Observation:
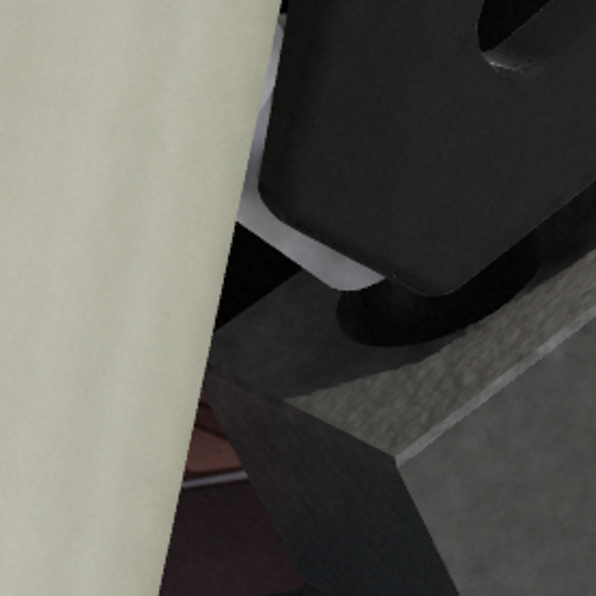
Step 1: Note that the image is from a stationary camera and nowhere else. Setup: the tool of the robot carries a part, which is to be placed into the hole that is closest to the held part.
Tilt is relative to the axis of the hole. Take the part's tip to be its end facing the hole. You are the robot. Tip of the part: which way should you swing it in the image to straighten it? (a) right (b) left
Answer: b
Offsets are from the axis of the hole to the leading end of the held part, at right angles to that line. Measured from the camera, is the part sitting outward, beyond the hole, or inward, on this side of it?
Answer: Inward
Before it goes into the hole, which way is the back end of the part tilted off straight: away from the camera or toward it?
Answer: The back end is tilted 9° toward the camera.
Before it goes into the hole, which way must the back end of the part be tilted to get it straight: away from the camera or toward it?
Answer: The back end must be tilted 9° away from the camera.
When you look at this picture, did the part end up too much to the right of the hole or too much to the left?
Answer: left
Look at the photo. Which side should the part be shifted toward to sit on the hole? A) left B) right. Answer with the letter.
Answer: B
